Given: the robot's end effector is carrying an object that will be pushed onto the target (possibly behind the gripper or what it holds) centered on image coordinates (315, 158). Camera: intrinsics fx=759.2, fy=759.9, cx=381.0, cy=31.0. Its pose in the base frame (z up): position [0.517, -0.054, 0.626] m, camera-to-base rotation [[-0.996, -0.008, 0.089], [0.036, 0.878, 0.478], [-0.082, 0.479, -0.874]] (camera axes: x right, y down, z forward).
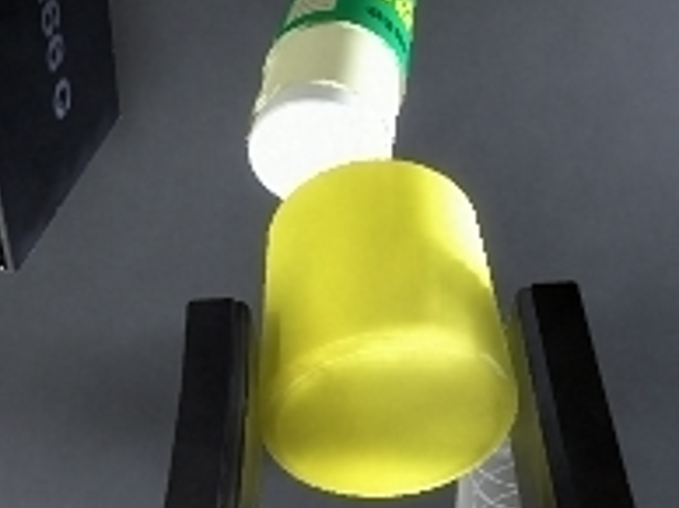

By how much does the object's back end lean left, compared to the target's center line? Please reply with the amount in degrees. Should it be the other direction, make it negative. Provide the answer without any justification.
-9

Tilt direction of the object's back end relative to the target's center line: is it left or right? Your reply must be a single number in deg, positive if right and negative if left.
+9

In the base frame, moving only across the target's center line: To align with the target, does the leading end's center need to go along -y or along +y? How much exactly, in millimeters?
3.7 mm +y

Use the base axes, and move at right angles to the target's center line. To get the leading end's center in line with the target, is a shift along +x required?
yes

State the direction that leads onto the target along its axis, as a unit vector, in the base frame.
[0.00, 0.00, -1.00]

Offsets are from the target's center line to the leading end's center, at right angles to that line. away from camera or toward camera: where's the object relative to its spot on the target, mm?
toward camera, 6.3 mm

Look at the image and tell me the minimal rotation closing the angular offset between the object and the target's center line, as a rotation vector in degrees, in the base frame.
[1, 9, 0]
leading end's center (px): (373, 240)
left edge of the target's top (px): (246, 145)
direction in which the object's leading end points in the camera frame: [-0.07, -0.49, 0.87]
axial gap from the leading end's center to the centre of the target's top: 23.8 mm
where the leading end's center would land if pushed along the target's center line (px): (385, 142)
